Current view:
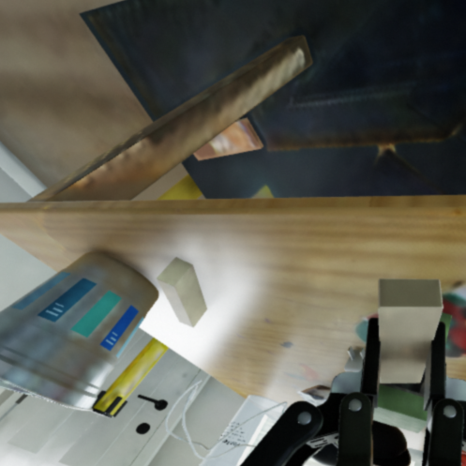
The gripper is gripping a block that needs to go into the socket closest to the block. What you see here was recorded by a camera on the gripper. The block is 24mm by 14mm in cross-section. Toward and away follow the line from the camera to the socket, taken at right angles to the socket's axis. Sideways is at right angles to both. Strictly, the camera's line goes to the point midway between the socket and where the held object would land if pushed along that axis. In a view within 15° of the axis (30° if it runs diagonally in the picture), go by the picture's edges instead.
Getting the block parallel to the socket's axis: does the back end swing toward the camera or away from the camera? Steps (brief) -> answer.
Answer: Leading end at [399, 372]
50 mm back along its center line: [405, 328]
If it were straight, that would be at [417, 328]
The difference has a component of 3.9 px toward the camera
At about 1.85 px/mm, that's 3.9 / 1.85 = 2.1 mm
Its back end leans asin(2.1 / 50) = 2° that way, so its leading end points away from the camera
Final answer: away

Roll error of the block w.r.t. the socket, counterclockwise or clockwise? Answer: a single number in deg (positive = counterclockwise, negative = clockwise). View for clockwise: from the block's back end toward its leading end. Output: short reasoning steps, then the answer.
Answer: Across its leading end, its midline runs from [379, 372] to [419, 372]
Matched to the socket, that would run from [380, 367] to [419, 377]
So it's rolled about 17° counterclockwise
Final answer: 17

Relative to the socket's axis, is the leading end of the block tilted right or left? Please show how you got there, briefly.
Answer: Leading end at [399, 372]
50 mm back along its center line: [405, 328]
If it were straight, that would be at [417, 328]
The difference has a component of 10.7 px left
At about 2.22 px/mm, that's 10.7 / 2.22 = 4.8 mm
Its back end leans asin(4.8 / 50) = 6° that way, so its leading end points right
Final answer: right

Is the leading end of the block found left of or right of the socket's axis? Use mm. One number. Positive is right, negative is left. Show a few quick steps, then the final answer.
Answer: Leading end at [399, 372], socket at [407, 377]
Gap along the axis ≈ 9.5 mm
Pushed straight in, it lands at [397, 378]
Its miss has a component of 8.4 px left
Scale that way ≈ 1.6 px/mm
Offset = 8.4 / 1.6 = 5.2 mm
Final answer: -5.2

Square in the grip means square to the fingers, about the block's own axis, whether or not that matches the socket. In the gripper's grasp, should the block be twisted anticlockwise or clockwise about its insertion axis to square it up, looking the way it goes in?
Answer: Clockwise

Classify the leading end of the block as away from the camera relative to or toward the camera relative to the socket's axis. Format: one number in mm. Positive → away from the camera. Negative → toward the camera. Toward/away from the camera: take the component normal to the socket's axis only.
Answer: -3.5

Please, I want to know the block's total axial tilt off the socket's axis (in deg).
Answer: 6°
